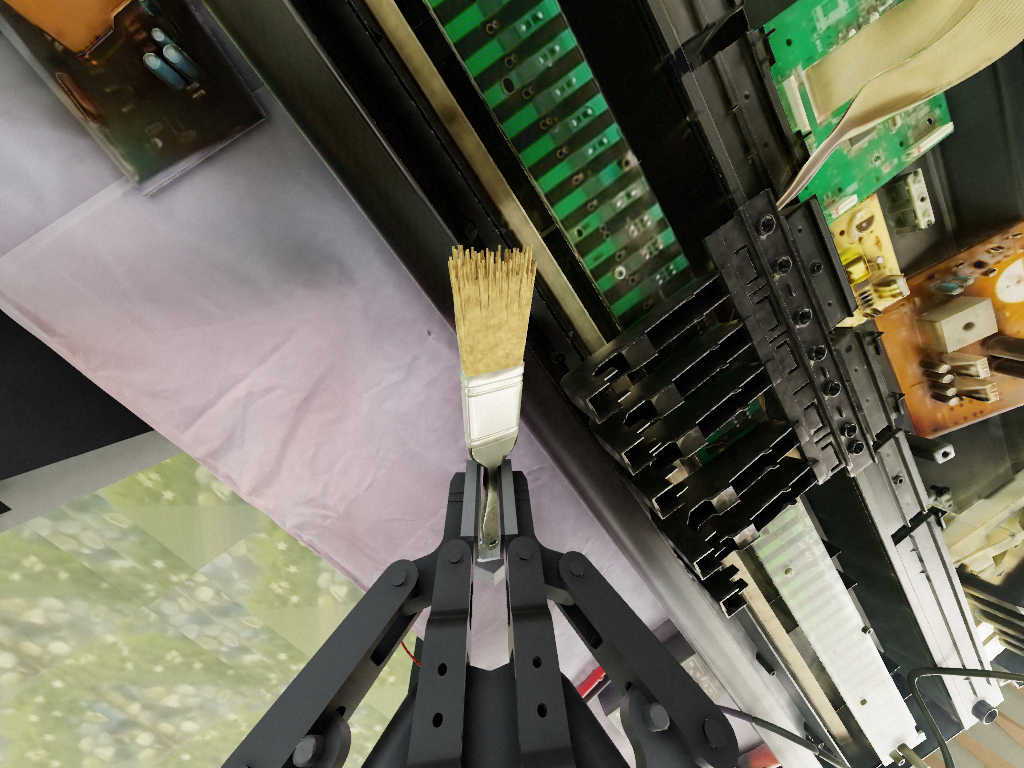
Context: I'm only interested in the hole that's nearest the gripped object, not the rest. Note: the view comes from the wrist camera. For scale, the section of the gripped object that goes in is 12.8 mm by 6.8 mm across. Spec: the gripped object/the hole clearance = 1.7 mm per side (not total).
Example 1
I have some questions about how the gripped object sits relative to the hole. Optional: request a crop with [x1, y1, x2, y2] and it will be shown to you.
[430, 480, 530, 580]
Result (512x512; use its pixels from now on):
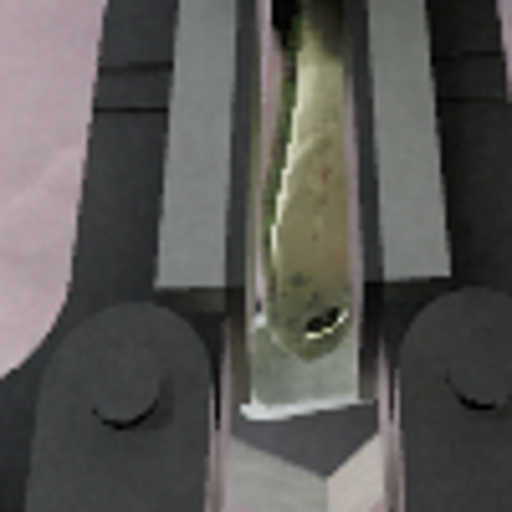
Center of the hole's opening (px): [314, 357]
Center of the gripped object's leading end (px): [313, 335]
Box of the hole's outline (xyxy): [246, 305, 383, 411]
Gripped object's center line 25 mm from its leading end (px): [313, 240]
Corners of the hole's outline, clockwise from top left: [246, 326], [371, 305], [383, 388], [253, 411]
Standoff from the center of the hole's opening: 1 mm
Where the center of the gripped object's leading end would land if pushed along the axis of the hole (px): [313, 338]
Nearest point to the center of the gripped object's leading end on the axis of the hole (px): [314, 354]

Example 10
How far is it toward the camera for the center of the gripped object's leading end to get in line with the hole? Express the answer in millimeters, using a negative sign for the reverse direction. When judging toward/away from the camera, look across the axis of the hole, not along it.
2

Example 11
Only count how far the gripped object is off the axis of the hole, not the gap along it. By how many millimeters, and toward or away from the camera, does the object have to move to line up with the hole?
2 mm toward the camera.

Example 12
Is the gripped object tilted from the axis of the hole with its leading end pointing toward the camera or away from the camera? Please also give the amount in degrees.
Toward, 0.8°

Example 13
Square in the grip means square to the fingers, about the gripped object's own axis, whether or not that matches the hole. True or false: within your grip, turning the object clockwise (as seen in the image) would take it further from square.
False

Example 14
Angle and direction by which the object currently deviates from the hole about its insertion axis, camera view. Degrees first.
15.5° counterclockwise
